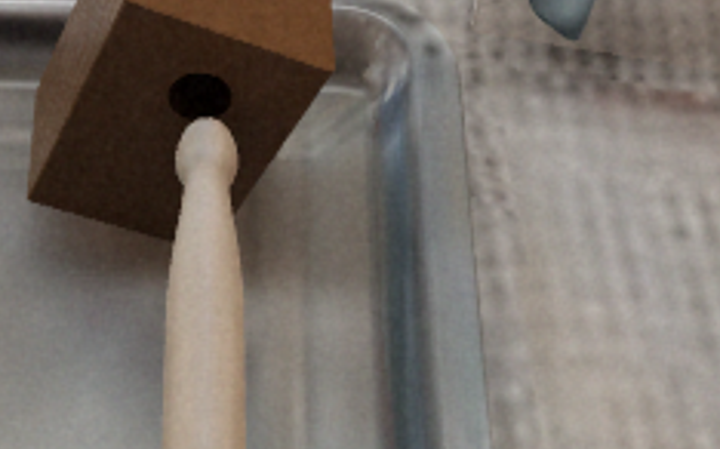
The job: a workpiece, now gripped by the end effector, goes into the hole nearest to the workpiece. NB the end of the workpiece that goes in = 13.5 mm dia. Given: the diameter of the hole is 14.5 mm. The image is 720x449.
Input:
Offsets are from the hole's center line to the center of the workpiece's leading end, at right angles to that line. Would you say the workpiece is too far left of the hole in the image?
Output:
No

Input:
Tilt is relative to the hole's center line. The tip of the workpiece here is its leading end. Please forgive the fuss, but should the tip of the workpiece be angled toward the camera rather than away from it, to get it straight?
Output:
Yes

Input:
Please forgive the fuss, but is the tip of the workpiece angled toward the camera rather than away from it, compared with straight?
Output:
No

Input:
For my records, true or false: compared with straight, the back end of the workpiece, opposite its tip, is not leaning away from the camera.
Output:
True
